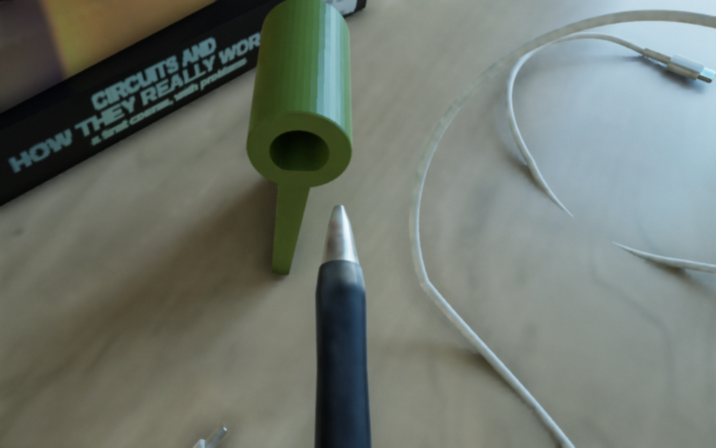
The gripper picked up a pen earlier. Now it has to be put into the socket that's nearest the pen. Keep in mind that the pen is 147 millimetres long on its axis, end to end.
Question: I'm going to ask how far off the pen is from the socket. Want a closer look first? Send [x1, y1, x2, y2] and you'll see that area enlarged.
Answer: [80, 0, 470, 390]
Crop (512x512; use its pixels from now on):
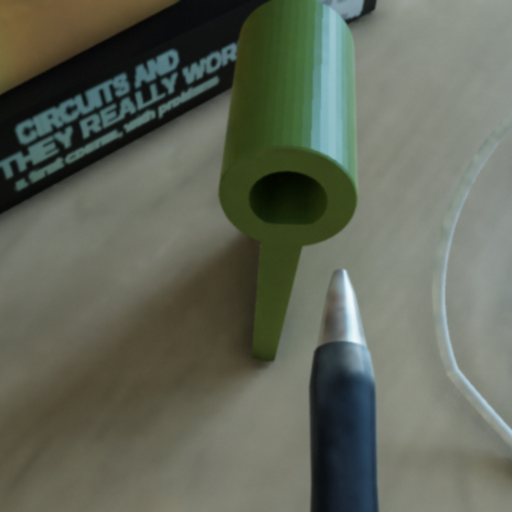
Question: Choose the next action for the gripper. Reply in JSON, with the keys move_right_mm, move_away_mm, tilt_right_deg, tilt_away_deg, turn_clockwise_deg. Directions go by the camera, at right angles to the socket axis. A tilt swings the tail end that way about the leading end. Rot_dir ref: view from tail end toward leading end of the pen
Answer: {"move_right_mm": -10.0, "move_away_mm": 6.1, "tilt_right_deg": 0, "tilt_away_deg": -7, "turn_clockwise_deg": 0}
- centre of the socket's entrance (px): [288, 200]
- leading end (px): [340, 273]
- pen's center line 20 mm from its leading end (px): [340, 376]
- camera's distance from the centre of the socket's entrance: 15.9 cm
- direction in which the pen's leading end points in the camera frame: [-0.01, -0.85, 0.53]
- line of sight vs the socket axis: 45°
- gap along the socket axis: 24 mm
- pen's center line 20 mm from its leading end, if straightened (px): [340, 369]
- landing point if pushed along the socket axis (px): [340, 179]
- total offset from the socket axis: 12 mm
